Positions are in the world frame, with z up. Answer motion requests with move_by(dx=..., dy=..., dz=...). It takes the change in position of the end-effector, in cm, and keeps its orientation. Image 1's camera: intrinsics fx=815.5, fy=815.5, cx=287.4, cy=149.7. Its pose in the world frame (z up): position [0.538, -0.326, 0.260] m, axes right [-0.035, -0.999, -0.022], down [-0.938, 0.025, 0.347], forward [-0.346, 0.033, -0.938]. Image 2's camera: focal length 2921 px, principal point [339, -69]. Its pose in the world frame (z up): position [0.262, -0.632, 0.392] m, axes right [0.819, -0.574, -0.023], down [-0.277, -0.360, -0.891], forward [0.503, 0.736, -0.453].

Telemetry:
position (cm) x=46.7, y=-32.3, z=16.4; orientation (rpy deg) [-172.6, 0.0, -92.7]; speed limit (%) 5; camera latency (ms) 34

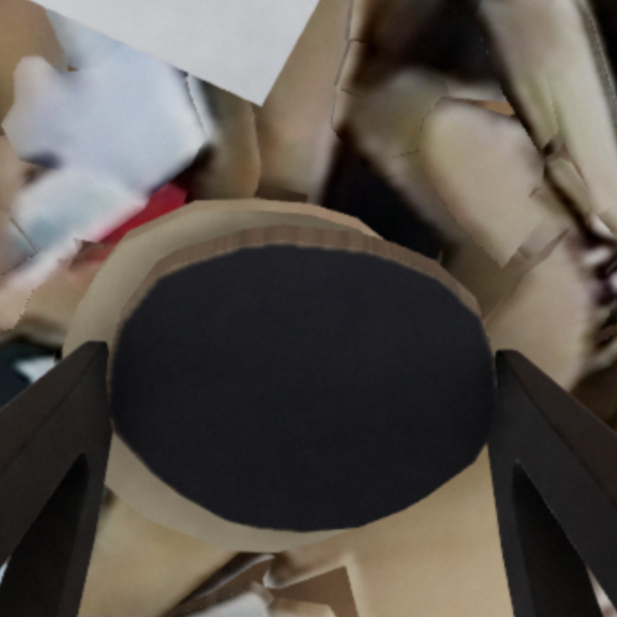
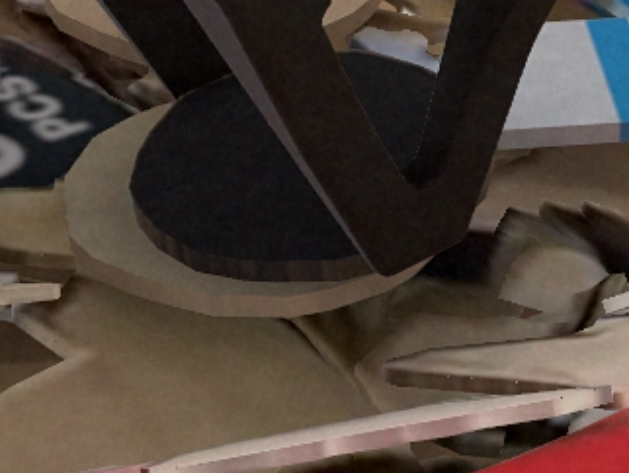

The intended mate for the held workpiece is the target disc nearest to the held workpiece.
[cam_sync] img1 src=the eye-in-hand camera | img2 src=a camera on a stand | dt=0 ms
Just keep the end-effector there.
move_by(dx=0.0, dy=0.0, dz=0.0)
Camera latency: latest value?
34 ms
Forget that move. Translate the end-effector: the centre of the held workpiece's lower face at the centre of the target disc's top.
move_by(dx=-0.5, dy=0.7, dz=-0.4)
